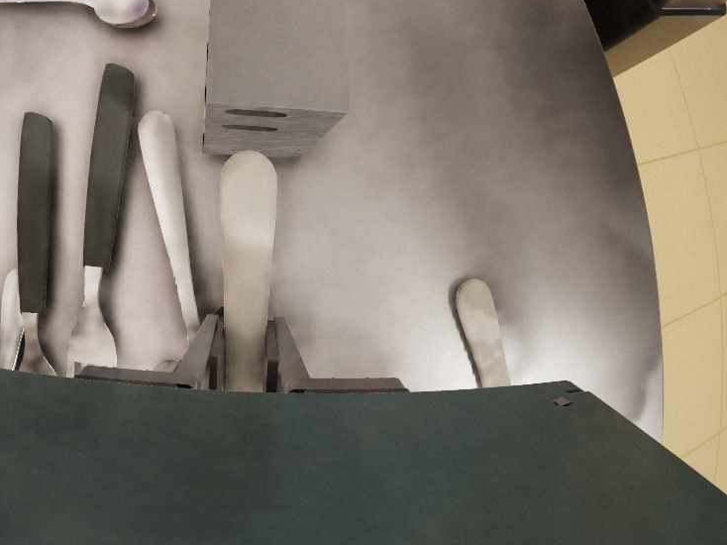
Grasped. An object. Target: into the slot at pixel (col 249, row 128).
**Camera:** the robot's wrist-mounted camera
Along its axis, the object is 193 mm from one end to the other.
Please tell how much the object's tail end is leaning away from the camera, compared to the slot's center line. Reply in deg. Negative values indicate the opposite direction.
3

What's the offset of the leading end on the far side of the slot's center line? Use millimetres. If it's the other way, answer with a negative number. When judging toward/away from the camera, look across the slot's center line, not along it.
-7

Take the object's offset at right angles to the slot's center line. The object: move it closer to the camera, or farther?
Farther

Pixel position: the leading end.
(249, 150)

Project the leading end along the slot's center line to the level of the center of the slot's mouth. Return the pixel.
(250, 122)

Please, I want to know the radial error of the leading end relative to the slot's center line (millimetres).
7
